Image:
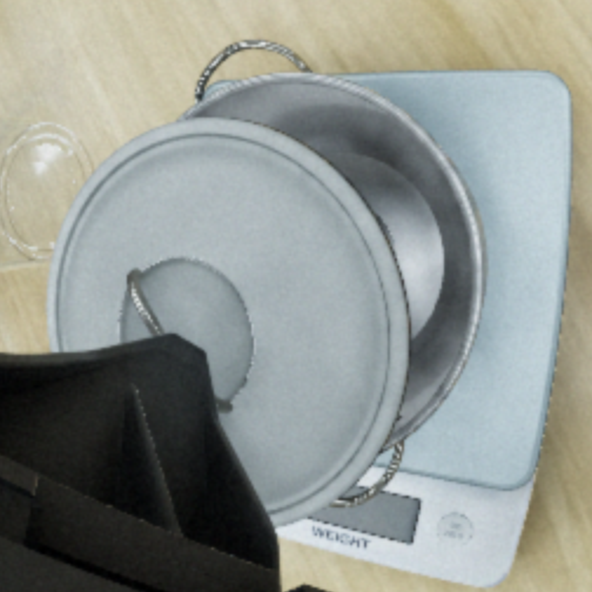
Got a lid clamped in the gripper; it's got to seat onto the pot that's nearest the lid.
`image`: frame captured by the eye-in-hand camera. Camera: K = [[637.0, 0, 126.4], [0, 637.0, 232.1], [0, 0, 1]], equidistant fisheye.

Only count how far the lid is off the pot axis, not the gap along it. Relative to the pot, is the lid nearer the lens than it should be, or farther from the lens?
Farther
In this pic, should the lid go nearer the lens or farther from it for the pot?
Nearer
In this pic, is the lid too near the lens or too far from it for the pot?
Too far
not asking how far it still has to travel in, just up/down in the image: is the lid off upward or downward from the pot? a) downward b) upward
a
